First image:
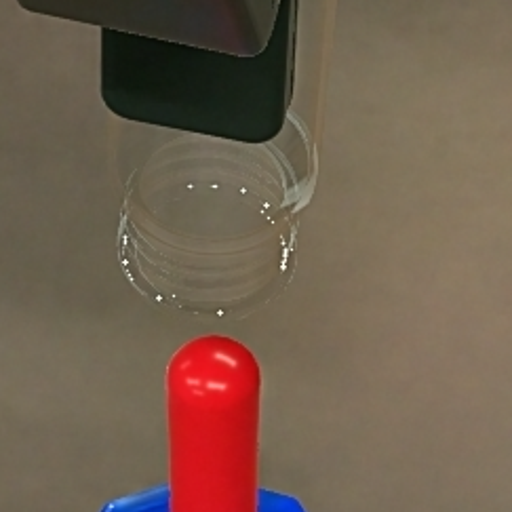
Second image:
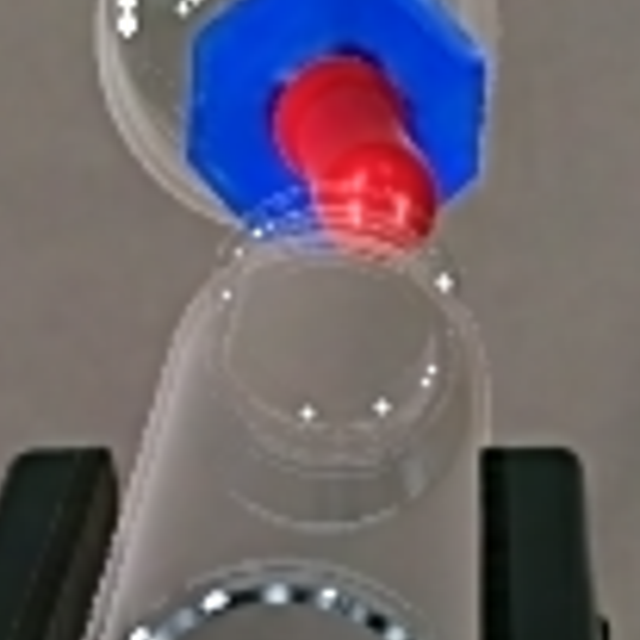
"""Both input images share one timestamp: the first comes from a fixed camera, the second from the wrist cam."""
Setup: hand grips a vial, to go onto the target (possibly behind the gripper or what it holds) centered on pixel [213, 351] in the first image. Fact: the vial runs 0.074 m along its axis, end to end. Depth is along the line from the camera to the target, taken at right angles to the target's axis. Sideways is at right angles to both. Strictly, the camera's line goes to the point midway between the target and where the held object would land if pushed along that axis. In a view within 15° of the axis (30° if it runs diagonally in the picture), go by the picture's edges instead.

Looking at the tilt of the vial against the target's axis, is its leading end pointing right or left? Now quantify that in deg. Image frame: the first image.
3° left
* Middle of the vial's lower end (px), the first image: (206, 255)
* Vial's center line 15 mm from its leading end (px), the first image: (211, 183)
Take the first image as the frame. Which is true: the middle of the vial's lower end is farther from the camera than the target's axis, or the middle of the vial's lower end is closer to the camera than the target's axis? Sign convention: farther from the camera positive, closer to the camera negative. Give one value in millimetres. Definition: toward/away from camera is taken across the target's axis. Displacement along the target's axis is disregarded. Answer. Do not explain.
-7.4
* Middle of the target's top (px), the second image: (384, 212)
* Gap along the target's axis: 24.6 mm
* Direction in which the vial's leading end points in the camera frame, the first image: [-0.10, 0.62, 0.78]
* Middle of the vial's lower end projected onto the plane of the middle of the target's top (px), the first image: (207, 390)
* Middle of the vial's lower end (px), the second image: (337, 299)
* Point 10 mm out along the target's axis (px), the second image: (397, 239)
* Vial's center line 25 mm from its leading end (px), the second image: (322, 419)
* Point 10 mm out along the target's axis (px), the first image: (212, 297)
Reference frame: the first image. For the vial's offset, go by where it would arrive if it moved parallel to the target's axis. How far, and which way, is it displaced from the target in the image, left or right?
0.8 mm left
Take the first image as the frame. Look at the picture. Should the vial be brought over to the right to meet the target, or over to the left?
right
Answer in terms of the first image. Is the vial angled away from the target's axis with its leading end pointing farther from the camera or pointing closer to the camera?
Farther
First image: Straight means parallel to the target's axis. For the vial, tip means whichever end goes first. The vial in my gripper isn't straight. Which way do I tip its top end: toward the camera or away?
Away from the camera.
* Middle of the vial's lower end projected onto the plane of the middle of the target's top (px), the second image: (312, 228)
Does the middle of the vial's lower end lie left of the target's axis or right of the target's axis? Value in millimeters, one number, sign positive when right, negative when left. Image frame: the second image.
-7.3
